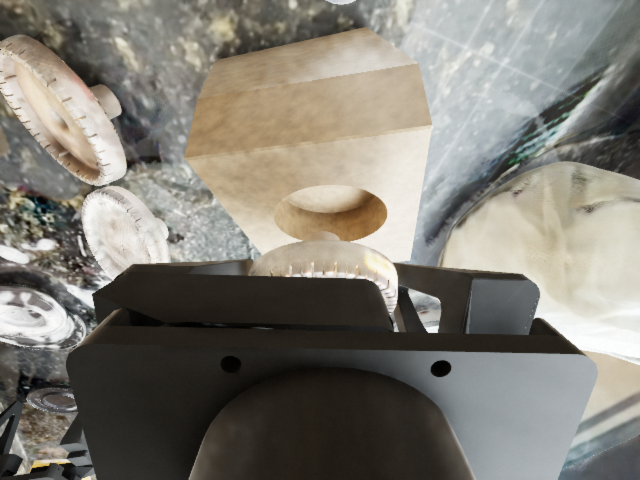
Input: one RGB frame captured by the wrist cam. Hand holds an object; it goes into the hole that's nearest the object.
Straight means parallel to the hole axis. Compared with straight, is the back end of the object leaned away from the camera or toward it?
Toward the camera

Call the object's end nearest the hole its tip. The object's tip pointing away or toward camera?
away

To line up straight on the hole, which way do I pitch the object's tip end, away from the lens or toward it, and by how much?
Toward the lens, 9°

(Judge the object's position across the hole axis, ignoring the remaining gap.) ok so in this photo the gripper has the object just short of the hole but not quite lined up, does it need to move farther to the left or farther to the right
farther to the right

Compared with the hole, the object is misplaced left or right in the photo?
Left

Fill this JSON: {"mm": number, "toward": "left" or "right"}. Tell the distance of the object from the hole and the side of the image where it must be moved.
{"mm": 4.6, "toward": "right"}
